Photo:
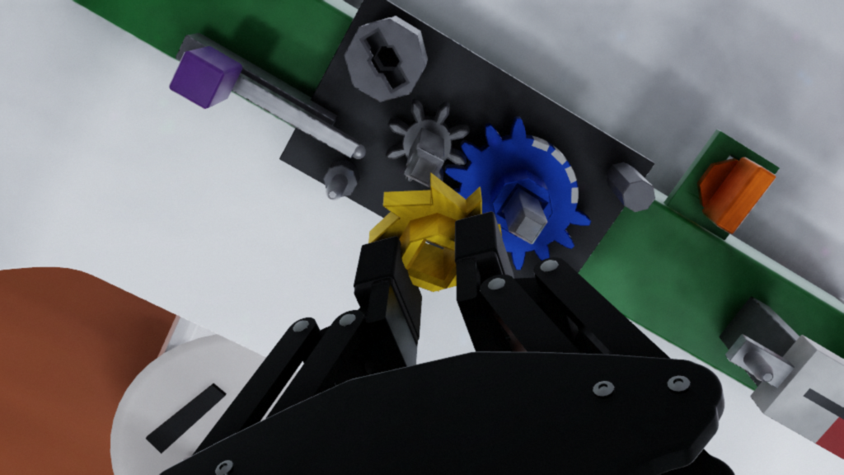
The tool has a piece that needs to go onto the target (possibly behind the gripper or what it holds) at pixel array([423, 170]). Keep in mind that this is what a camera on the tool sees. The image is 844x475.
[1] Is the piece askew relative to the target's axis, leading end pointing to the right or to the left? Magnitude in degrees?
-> left, 2°
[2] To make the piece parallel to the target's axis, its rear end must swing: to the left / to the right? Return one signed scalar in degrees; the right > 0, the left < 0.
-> -2
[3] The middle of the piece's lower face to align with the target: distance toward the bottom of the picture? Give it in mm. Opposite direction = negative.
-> -9
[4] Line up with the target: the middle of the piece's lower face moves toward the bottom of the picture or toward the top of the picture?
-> up
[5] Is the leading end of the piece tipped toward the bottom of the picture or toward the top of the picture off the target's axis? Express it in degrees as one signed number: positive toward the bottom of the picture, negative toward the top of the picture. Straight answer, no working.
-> -19
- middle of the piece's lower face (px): [434, 227]
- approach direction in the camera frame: [0.03, -0.32, 0.95]
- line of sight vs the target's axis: 13°
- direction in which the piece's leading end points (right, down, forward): [0.00, -0.61, 0.79]
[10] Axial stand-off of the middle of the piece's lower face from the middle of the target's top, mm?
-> Can't tell exactly when looking along the axis: probably 13 to 34 mm. A side view would settle it.
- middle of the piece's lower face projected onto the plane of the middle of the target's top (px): [436, 205]
